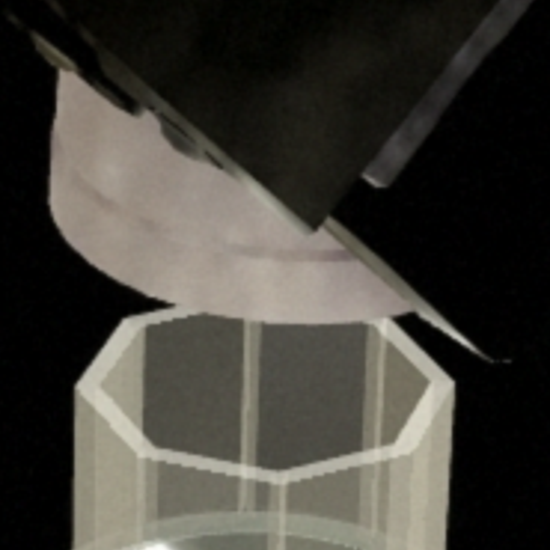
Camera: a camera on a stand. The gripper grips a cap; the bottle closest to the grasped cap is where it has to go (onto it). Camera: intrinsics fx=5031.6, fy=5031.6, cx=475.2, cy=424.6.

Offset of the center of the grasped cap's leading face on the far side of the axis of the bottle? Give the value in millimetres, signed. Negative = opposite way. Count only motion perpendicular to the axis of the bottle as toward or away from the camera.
3.1

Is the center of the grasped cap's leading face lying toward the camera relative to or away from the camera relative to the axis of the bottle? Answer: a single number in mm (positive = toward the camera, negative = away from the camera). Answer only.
-3.1

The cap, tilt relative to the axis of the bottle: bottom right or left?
left

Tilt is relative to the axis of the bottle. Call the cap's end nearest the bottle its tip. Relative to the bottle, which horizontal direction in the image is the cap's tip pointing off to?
Left
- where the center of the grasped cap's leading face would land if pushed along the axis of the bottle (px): (276, 358)
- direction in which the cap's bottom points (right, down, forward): [-0.09, 0.86, 0.51]
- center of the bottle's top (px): (266, 383)
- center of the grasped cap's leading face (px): (281, 210)
